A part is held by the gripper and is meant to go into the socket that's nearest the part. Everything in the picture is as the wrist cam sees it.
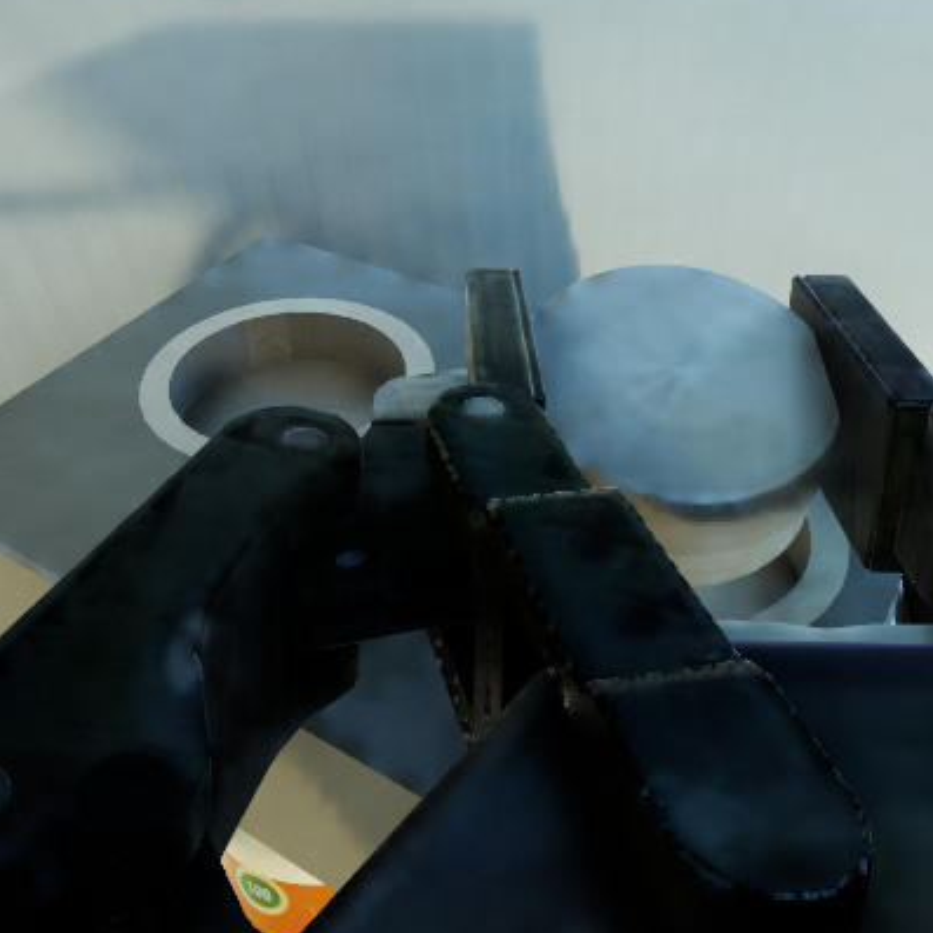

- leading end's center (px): (661, 460)
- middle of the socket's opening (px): (659, 518)
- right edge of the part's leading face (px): (810, 482)
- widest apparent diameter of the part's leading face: 296 px
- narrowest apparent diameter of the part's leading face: 226 px
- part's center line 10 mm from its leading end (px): (669, 411)
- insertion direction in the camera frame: [0.05, 0.89, 0.44]
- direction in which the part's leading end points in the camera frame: [0.05, 0.77, 0.64]
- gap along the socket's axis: 0.0144 m
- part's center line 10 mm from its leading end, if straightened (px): (665, 398)
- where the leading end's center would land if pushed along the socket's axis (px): (656, 543)
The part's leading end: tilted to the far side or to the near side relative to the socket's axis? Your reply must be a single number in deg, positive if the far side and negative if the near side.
13
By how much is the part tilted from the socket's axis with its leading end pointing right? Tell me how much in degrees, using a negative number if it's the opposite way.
-3
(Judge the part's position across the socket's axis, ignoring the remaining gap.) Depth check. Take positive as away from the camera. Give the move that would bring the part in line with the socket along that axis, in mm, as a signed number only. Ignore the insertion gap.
+5.3
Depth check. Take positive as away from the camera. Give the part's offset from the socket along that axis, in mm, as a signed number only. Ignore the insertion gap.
-5.3
